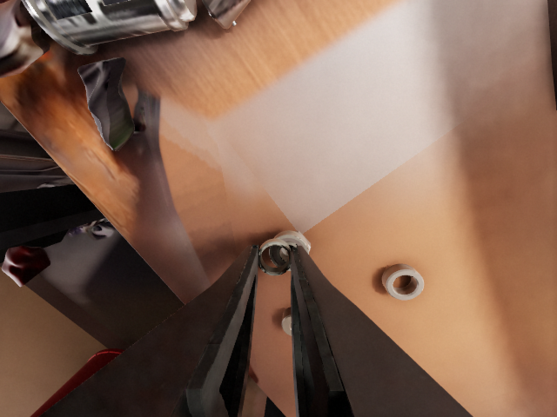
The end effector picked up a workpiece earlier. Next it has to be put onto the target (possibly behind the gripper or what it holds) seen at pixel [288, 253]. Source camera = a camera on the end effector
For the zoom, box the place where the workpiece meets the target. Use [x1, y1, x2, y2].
[220, 190, 340, 310]
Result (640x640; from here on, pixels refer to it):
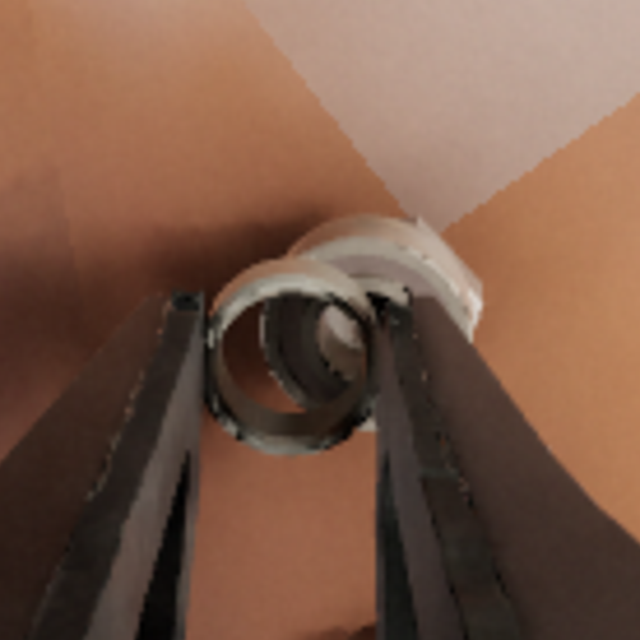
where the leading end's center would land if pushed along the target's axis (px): (296, 329)
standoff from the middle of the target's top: 2.7 mm
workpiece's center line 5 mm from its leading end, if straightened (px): (285, 367)
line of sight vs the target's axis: 27°

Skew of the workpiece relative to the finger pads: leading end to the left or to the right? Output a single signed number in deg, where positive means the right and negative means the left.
0
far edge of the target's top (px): (344, 432)
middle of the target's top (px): (365, 339)
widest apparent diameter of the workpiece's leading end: 178 px
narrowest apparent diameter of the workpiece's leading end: 170 px
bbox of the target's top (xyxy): [259, 240, 472, 433]
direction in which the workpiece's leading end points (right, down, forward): [0.01, -0.11, 0.99]

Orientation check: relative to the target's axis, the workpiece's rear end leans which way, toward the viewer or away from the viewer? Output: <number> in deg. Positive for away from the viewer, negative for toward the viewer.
-9
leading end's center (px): (292, 342)

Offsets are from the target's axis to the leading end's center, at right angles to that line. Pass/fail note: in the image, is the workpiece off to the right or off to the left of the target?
Off to the left
